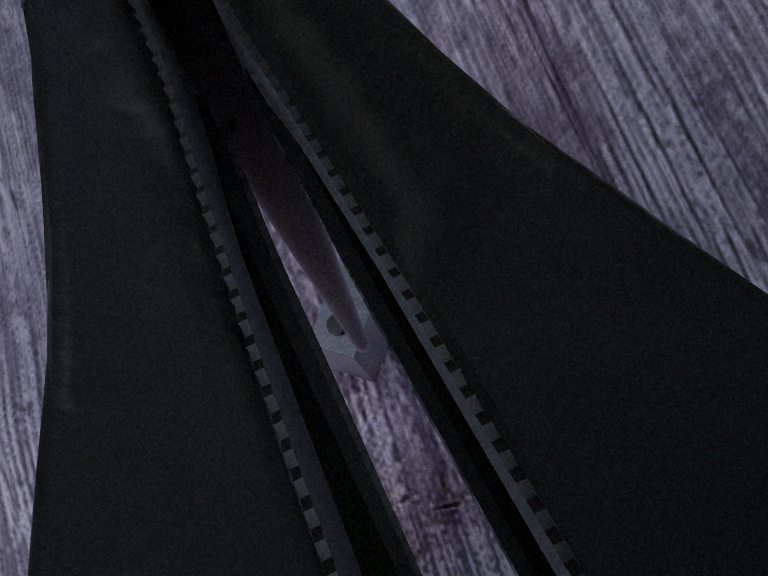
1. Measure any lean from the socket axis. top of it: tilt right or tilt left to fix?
left
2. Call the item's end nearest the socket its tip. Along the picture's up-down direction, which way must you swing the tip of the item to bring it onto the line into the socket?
Downward
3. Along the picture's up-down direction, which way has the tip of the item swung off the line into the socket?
Upward
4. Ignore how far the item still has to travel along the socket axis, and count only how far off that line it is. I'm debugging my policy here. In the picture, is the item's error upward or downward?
Downward
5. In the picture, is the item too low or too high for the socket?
It's too low in the picture.
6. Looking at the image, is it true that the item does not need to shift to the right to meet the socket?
Yes
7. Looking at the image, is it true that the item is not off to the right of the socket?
No
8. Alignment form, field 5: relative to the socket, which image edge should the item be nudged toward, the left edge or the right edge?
Left edge
